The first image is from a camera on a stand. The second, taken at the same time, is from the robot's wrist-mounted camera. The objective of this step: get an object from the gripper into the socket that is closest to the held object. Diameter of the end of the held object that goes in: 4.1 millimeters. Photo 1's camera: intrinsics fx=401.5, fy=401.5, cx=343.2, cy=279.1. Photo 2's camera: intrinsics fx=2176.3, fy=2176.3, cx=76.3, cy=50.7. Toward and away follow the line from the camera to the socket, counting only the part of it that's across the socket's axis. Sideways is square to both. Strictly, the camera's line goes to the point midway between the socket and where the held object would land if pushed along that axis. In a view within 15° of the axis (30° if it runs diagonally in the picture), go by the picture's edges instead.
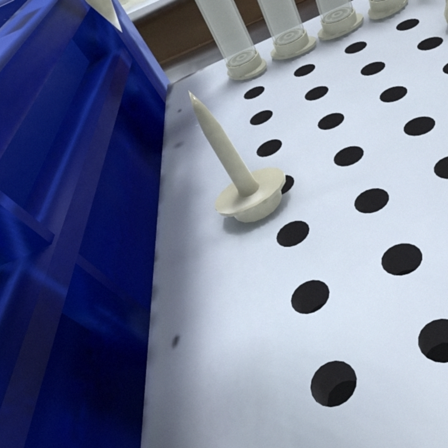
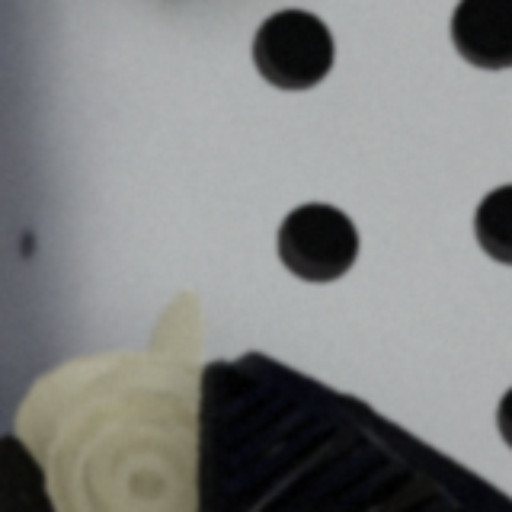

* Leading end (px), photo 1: [122, 32]
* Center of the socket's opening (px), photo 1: [310, 296]
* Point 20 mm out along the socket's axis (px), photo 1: [277, 244]
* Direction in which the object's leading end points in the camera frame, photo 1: [0.18, 0.43, 0.89]
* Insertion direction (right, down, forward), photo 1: [0.28, 0.58, 0.76]
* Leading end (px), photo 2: [190, 283]
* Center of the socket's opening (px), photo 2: [317, 242]
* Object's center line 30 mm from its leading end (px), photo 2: [157, 432]
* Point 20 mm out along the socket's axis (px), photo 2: [299, 277]
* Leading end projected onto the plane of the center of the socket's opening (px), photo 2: [270, 176]
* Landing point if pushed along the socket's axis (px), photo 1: [286, 278]
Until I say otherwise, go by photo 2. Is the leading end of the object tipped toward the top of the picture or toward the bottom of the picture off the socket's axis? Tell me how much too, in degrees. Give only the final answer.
Up, 12°
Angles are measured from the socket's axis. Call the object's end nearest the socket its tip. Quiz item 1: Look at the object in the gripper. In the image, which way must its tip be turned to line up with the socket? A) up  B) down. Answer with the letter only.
B
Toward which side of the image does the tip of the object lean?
Left
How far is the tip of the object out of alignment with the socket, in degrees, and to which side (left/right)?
4 degrees, left
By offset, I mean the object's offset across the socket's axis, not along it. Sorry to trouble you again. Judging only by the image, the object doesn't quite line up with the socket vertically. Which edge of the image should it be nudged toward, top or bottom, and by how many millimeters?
Bottom, 8 mm
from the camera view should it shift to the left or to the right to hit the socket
to the right
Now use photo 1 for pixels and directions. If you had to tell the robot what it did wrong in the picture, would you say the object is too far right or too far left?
I'd say it's too far left.
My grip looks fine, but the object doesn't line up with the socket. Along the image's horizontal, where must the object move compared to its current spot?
To the right of it.
